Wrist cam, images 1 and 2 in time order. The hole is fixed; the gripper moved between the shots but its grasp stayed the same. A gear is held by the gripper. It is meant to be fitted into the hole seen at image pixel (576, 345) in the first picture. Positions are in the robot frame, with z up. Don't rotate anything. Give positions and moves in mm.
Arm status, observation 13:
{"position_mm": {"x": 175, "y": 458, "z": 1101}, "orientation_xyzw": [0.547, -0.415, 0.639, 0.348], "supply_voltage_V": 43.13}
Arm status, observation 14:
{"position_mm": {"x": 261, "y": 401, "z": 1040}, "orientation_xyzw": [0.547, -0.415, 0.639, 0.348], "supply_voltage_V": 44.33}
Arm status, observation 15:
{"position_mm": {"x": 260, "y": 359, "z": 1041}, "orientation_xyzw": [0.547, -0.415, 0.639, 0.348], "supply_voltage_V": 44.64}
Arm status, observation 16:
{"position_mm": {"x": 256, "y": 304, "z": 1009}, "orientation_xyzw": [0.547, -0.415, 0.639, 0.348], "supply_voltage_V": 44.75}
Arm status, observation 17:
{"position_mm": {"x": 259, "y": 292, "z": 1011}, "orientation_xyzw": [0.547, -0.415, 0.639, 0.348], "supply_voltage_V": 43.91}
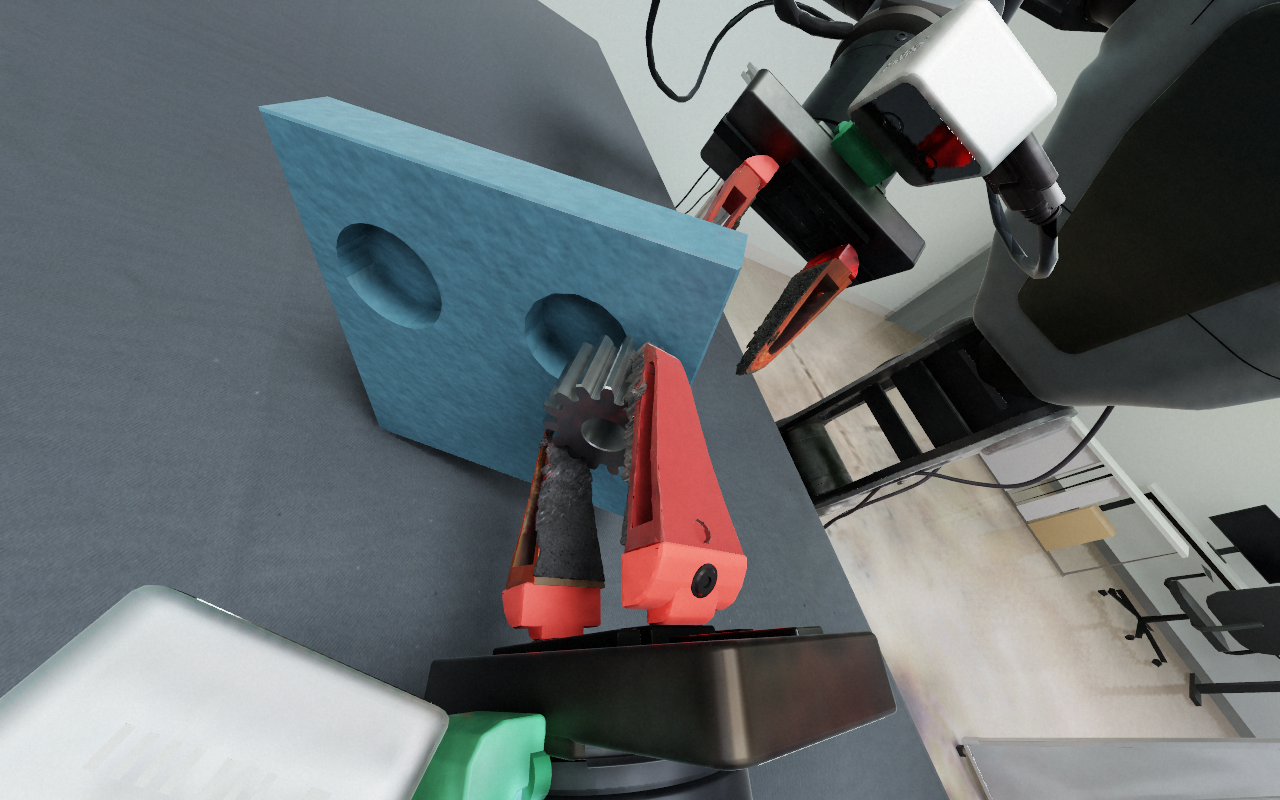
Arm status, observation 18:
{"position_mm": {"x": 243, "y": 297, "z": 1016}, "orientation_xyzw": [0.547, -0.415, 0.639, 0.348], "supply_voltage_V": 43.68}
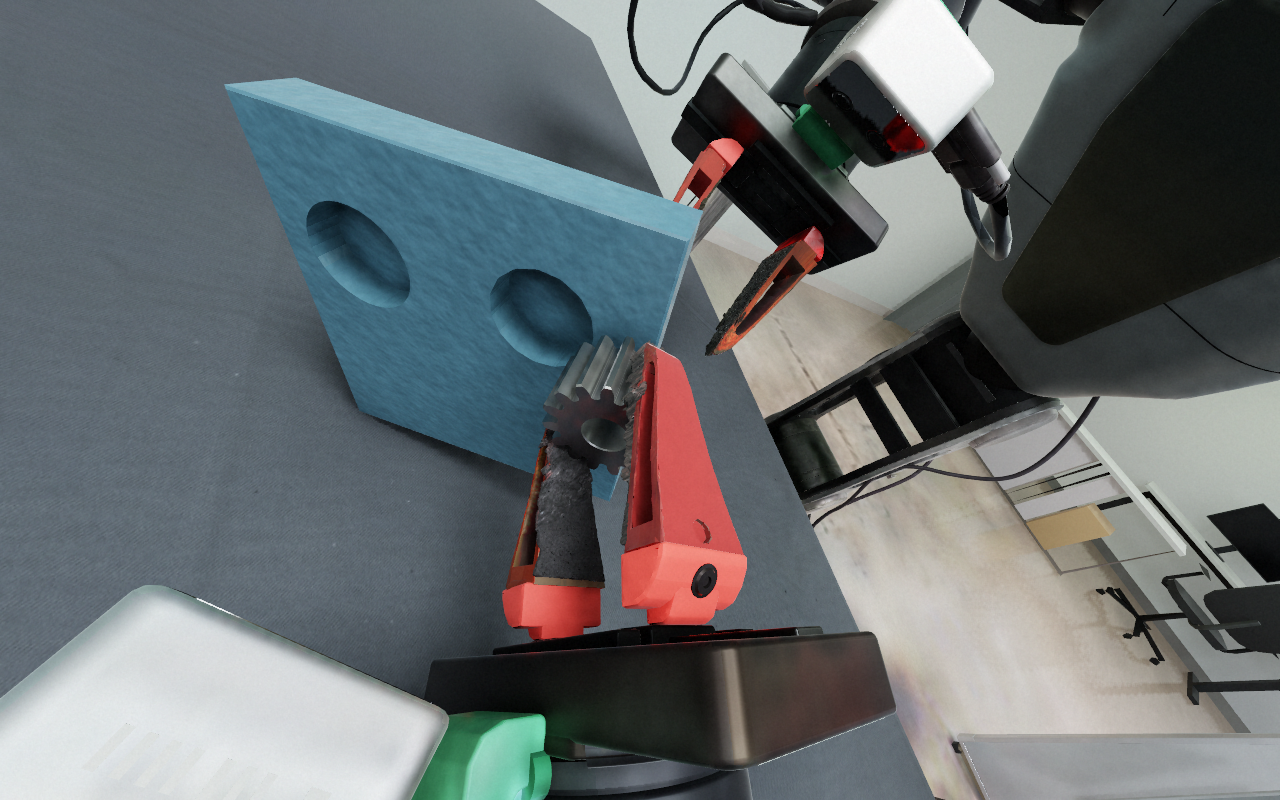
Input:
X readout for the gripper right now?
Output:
243

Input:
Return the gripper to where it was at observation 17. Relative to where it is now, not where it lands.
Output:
{"x": 16, "y": -5, "z": -5}
